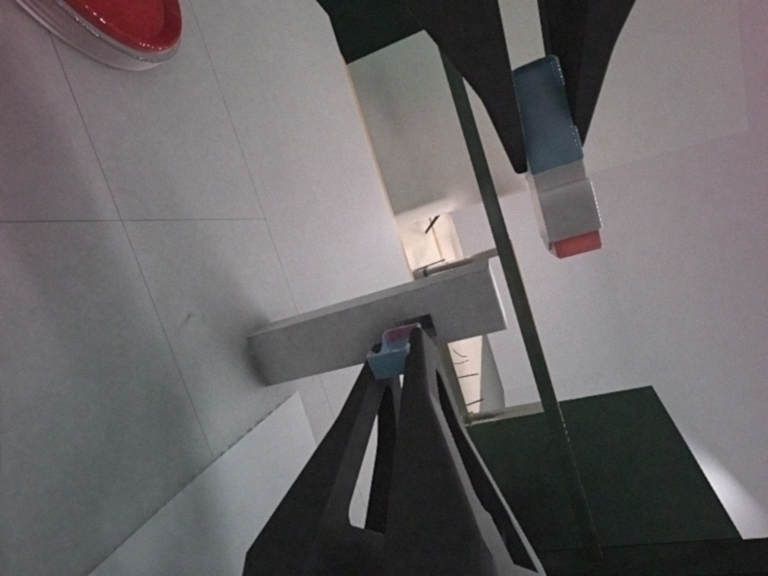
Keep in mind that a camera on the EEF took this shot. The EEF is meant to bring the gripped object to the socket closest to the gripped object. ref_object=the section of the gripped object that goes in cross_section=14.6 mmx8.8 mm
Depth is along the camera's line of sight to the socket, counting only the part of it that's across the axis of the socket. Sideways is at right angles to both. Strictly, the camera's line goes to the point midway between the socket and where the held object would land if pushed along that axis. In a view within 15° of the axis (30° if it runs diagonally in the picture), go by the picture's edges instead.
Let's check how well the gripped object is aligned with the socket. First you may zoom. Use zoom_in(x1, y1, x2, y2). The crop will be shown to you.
zoom_in(370, 290, 470, 390)
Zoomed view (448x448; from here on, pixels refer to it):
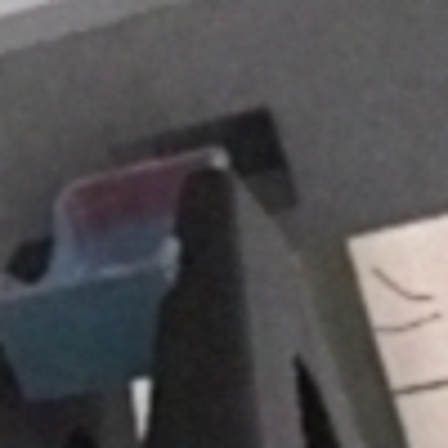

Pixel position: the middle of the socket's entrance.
(203, 176)

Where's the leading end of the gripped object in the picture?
(162, 209)

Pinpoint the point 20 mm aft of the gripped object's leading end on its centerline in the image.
(102, 320)

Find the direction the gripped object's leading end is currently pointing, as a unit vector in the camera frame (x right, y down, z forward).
[0.28, -0.30, 0.91]

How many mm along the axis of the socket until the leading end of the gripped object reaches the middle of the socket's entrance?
11 mm

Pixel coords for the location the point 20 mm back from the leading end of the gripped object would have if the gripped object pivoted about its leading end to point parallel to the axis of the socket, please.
(111, 298)

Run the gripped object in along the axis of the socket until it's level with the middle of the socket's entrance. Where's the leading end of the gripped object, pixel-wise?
(186, 167)

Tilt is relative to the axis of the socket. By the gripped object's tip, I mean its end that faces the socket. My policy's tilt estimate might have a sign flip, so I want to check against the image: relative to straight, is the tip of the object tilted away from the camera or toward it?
The tip is tilted toward the camera.

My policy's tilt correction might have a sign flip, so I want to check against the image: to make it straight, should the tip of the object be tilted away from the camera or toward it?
The tip should be tilted away from the camera.

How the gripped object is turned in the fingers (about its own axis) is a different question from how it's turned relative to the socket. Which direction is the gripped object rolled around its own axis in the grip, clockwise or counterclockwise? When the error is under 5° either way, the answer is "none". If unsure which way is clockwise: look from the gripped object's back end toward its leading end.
none
